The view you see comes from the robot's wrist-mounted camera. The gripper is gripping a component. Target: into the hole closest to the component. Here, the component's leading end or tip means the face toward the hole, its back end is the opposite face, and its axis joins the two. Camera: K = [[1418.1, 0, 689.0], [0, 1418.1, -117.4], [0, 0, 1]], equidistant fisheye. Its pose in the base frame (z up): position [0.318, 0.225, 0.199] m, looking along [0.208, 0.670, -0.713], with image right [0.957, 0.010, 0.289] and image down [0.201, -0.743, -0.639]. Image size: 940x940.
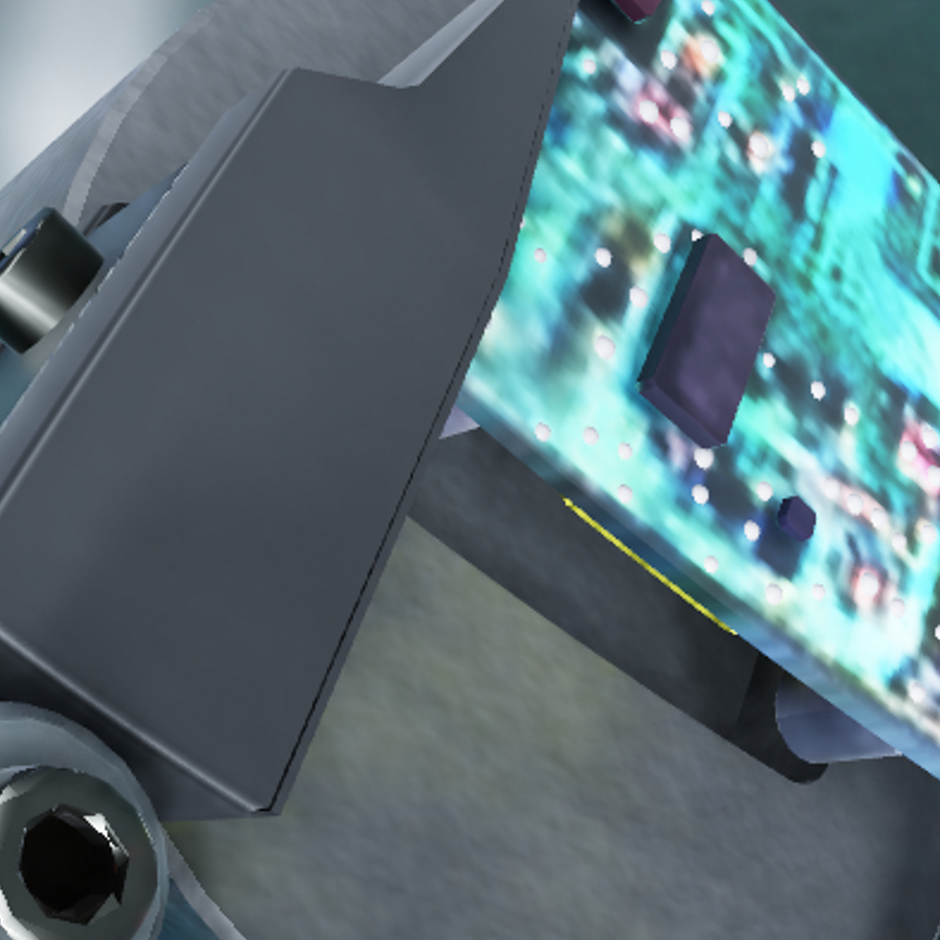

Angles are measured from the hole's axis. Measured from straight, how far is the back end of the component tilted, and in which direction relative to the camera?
5.2°, toward the camera
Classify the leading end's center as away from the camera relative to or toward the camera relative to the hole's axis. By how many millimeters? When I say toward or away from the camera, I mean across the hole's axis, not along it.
toward, 6.4 mm
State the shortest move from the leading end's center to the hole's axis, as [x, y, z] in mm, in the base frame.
[5.9, 0.8, -3.6]
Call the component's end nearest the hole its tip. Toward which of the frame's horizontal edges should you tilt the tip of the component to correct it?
Toward the bottom edge
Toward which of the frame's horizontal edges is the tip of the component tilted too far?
Toward the top edge
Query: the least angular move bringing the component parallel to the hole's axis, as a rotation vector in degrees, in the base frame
[-6, 2, 3]
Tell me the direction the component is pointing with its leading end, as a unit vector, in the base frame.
[-0.48, 0.02, -0.88]
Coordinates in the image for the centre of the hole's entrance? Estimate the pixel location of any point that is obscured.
(635, 500)
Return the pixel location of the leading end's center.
(646, 460)
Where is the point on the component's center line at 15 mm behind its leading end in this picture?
(800, 416)
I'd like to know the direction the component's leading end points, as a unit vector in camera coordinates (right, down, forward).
[-0.71, 0.45, 0.54]
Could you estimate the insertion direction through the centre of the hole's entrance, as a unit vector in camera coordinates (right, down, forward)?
[-0.74, 0.52, 0.44]
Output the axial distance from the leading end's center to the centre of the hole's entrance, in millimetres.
7.9 mm
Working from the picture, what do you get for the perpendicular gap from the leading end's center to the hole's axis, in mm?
6.9 mm
